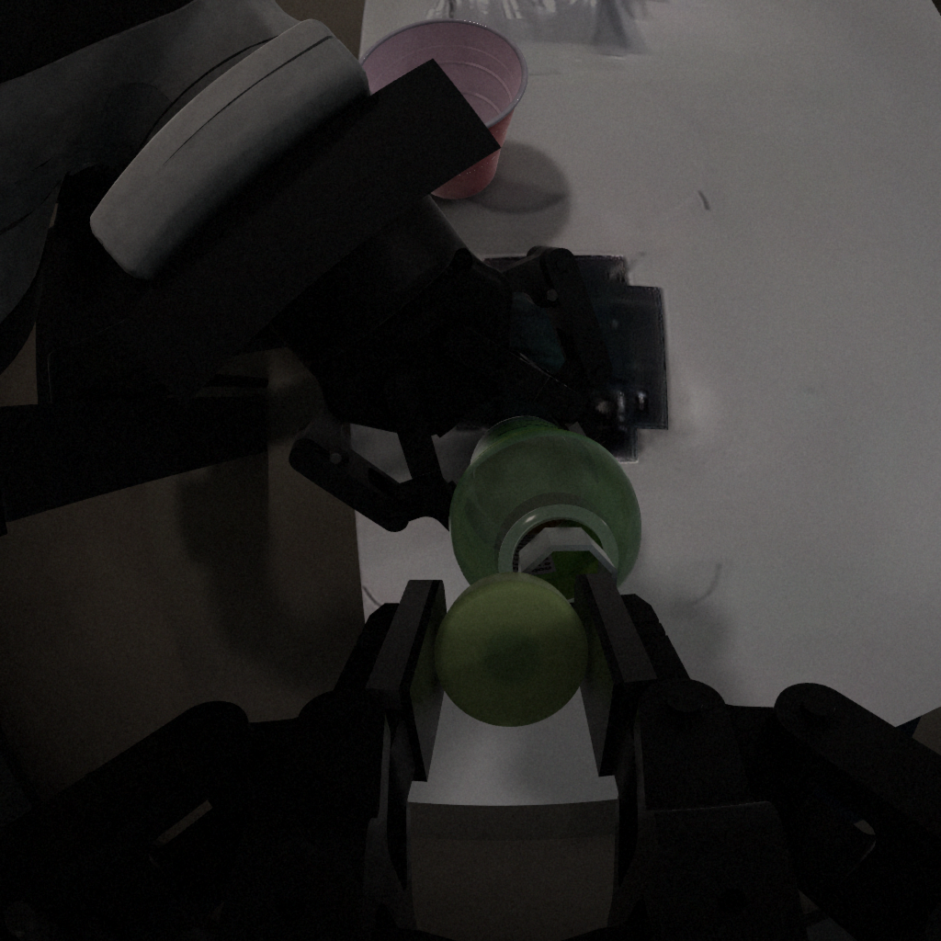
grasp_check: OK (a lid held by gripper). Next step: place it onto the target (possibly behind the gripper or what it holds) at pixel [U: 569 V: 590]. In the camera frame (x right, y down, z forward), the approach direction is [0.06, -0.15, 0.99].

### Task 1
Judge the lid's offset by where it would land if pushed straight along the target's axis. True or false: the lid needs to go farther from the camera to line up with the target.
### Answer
False

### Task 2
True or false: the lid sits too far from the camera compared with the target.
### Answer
True

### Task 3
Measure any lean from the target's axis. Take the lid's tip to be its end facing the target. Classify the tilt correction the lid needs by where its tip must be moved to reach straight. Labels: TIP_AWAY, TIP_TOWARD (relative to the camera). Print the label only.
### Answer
TIP_TOWARD

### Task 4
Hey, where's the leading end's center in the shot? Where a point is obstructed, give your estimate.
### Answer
x=510, y=637

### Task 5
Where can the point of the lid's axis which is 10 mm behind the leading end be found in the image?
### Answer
x=511, y=648

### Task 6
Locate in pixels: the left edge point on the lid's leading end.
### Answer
x=445, y=648

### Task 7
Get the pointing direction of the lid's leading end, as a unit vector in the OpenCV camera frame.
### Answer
[0.08, 0.15, 0.99]

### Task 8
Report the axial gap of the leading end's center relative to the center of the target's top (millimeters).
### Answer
8.1

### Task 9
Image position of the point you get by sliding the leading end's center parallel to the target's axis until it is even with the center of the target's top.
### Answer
x=510, y=621
